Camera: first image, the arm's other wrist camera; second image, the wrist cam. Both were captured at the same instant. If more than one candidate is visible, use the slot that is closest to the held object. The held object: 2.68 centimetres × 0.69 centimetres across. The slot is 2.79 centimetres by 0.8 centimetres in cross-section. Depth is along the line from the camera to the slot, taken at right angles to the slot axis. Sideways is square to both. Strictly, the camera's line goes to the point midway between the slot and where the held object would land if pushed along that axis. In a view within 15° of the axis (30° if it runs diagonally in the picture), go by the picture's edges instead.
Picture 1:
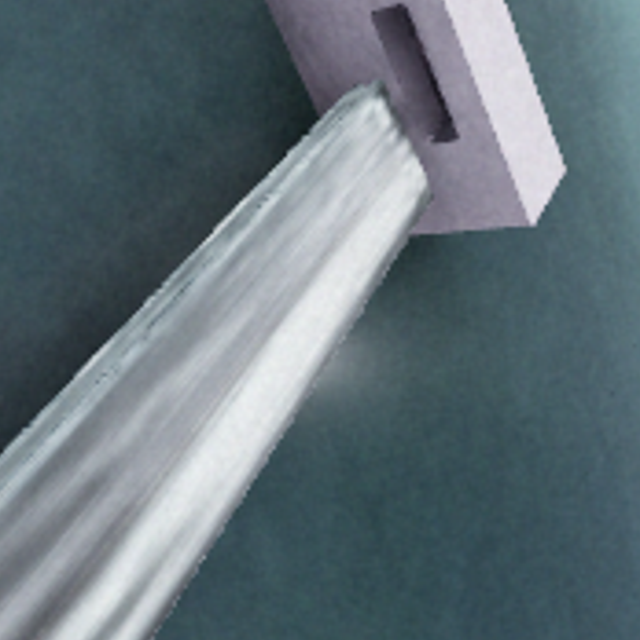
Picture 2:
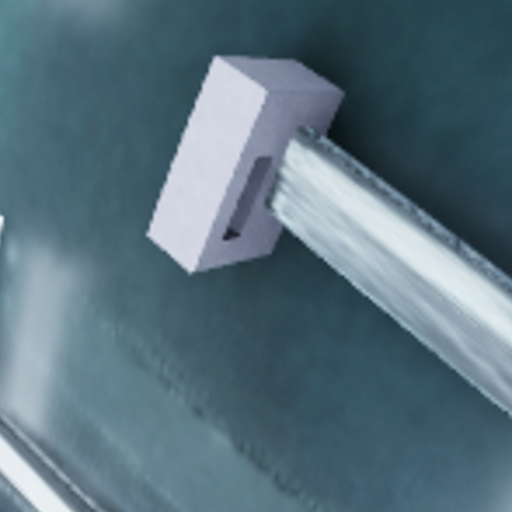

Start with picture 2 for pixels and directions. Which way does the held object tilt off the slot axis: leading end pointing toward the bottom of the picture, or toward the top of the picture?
up
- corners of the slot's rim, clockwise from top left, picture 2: (256, 156), (274, 155), (239, 237), (221, 241)
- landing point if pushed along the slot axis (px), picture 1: (400, 136)

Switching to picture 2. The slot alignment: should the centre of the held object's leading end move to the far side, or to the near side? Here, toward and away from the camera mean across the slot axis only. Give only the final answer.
near side

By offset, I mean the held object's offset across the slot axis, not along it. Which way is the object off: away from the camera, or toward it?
away
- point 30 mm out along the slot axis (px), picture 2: (322, 257)
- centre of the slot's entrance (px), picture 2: (247, 198)
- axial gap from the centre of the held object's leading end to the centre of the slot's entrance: 2.6 mm
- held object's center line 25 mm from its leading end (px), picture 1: (339, 214)
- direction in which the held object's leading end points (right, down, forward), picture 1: [0.39, -0.48, 0.78]
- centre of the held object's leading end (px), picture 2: (287, 167)
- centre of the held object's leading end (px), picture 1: (394, 143)
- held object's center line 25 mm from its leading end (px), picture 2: (346, 214)
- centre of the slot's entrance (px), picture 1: (415, 77)
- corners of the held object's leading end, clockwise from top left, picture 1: (351, 85), (382, 77), (435, 199), (405, 204)
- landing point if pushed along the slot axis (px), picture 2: (280, 162)

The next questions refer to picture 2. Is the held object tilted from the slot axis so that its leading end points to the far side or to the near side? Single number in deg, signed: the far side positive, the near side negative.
4

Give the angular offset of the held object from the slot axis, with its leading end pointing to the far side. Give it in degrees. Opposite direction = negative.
4

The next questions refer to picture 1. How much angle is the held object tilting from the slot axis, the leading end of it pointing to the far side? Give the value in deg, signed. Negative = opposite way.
4

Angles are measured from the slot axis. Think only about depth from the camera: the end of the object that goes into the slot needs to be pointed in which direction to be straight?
Toward the camera
